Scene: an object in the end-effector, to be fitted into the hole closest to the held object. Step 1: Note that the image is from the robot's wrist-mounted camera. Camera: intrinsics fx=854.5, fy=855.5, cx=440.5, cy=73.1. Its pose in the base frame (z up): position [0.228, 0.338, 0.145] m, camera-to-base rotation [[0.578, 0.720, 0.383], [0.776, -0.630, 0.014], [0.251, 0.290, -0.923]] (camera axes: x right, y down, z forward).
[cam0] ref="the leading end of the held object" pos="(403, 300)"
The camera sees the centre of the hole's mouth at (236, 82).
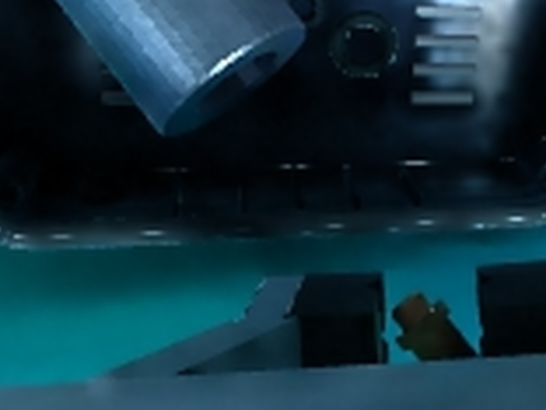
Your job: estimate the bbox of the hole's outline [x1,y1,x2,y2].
[195, 51, 276, 113]
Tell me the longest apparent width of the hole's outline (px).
101
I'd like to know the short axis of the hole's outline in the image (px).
21
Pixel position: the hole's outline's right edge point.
(277, 52)
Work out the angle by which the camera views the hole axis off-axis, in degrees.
78
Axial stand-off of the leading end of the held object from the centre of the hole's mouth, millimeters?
34.2 mm
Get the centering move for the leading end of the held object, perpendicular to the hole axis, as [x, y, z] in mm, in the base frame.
[-2.0, 1.4, 4.0]
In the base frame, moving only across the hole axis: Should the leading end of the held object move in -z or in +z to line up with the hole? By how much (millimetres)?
4.0 mm +z
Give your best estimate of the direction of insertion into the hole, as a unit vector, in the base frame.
[-0.89, 0.00, -0.45]
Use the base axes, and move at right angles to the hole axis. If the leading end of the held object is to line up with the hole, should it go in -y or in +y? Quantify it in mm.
1.4 mm +y
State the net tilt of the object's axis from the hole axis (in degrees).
3
